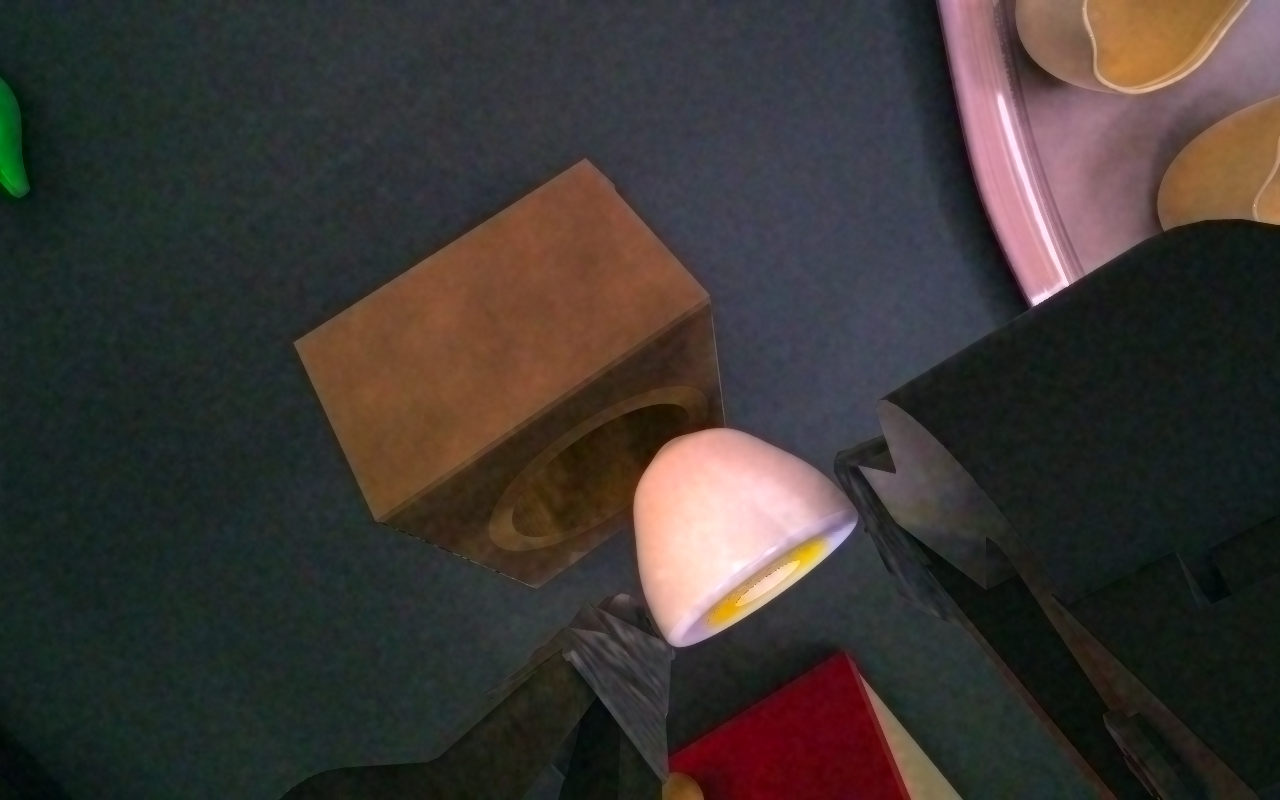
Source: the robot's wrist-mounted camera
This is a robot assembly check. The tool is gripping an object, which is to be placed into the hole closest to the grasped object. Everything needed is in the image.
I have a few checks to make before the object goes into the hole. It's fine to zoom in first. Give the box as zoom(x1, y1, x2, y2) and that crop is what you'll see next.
zoom(520, 170, 970, 620)
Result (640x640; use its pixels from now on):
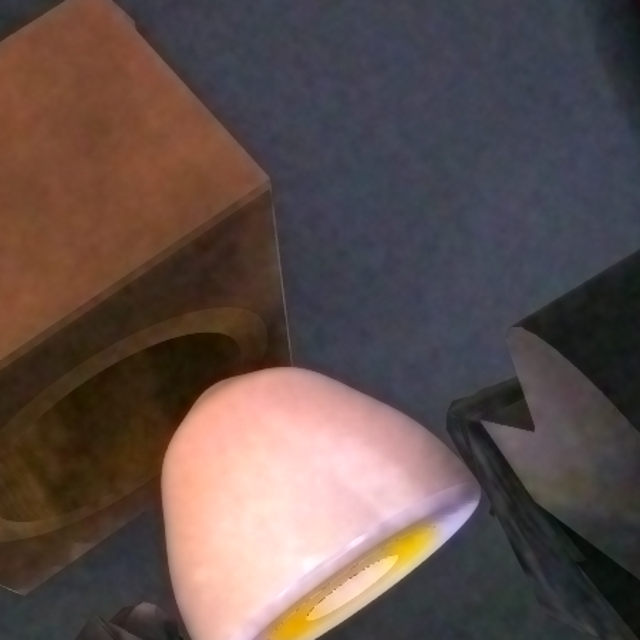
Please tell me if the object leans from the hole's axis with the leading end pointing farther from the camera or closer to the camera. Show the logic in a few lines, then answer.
If it were straight, the object would be seen about 70° from end-on
It's seen about 67° from end-on
Its tail end leans 70 - 67 = 3° closer to the camera, so its leading end points farther from the camera
Answer: farther
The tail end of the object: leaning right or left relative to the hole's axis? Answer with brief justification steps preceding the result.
Leading end at [212, 389]
30 mm back along its center line: [345, 578]
If it were straight, that would be at [352, 575]
The difference has a component of 8.0 px left
At about 8.25 px/mm, that's 8.0 / 8.25 = 1.0 mm
Its tail end leans asin(1.0 / 30) = 2° that way, so its leading end points right
Answer: left
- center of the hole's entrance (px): [121, 432]
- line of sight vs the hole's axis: 69°
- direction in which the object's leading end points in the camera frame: [-0.51, -0.73, 0.46]
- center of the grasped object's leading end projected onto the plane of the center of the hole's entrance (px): [200, 373]
